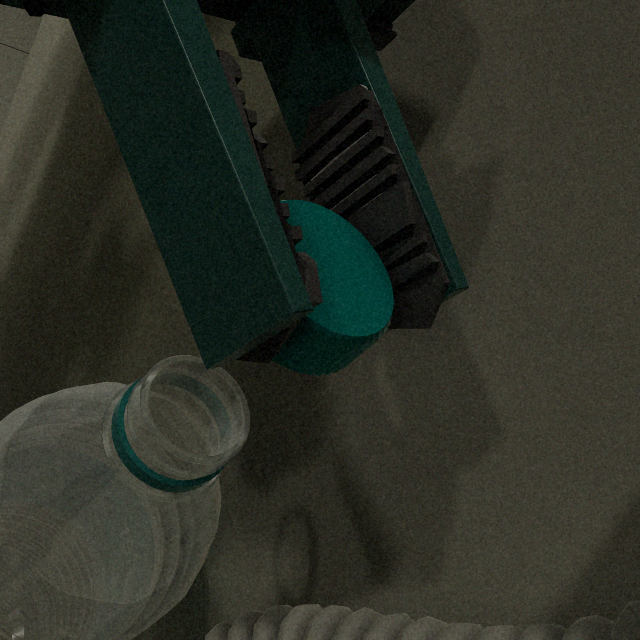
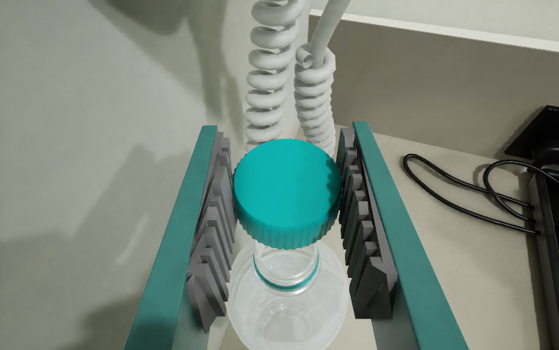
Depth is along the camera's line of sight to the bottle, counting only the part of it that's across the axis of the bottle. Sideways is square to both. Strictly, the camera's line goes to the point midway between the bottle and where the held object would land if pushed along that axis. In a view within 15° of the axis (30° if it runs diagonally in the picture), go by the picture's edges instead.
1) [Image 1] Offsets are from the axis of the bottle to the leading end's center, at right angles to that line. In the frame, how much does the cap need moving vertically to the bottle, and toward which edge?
1.8 mm, toward the bottom edge

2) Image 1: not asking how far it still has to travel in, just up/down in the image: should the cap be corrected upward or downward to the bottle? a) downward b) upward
a
